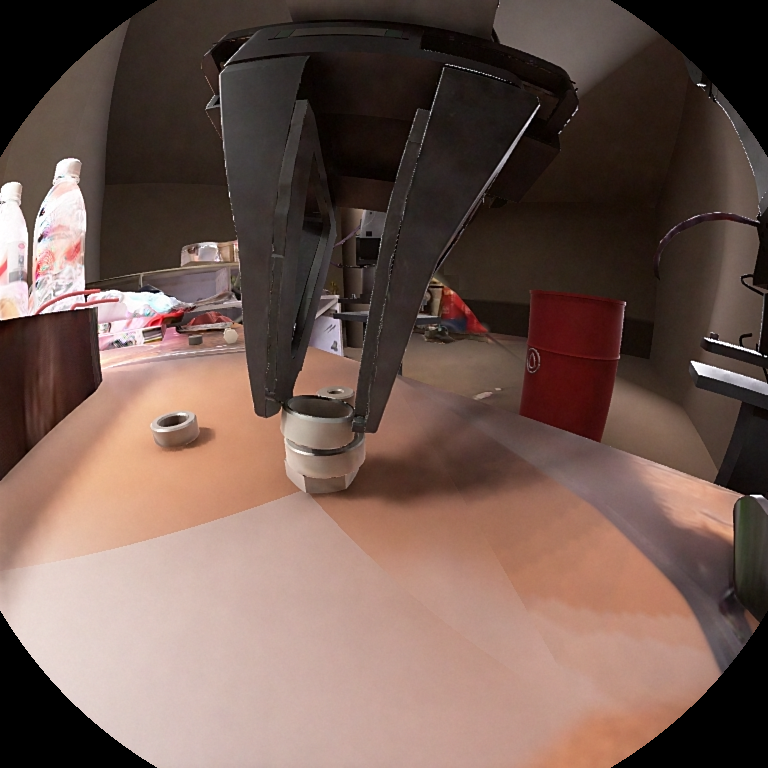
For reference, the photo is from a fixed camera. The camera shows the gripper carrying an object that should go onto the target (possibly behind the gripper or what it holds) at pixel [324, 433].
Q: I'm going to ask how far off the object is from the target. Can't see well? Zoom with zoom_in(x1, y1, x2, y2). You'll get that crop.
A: zoom_in(220, 380, 380, 540)
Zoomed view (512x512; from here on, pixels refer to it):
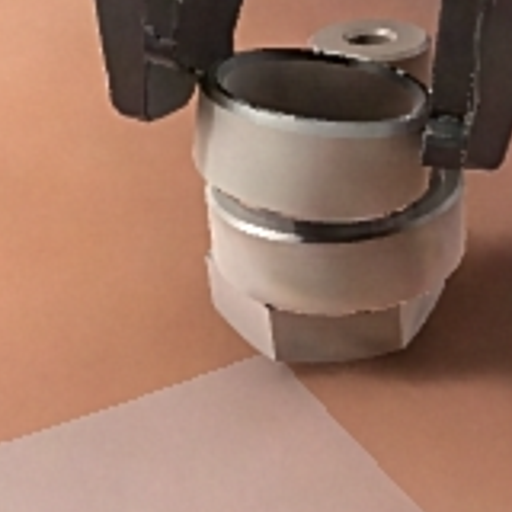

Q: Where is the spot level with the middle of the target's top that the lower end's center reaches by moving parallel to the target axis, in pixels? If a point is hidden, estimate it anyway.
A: [314, 216]

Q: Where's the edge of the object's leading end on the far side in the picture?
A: [307, 128]

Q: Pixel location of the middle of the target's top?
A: [334, 172]

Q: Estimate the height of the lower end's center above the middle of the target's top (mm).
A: 4

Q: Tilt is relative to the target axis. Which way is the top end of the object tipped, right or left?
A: It's tipped right.

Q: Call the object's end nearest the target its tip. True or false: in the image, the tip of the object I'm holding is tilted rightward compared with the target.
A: False

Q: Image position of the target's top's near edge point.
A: [341, 236]

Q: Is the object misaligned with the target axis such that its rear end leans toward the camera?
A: No

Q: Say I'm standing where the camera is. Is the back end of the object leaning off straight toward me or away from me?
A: Away

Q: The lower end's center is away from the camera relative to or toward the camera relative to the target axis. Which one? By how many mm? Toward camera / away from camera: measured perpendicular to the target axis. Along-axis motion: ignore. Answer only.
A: 7 mm toward

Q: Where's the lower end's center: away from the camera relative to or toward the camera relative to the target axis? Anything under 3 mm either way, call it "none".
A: Toward

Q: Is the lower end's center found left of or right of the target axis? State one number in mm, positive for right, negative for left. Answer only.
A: -2

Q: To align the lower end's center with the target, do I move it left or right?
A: Right

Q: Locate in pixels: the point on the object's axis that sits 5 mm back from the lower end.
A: [317, 108]

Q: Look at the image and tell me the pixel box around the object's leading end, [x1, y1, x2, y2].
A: [194, 126, 426, 226]

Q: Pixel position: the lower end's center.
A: [310, 171]

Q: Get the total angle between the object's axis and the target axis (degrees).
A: 11
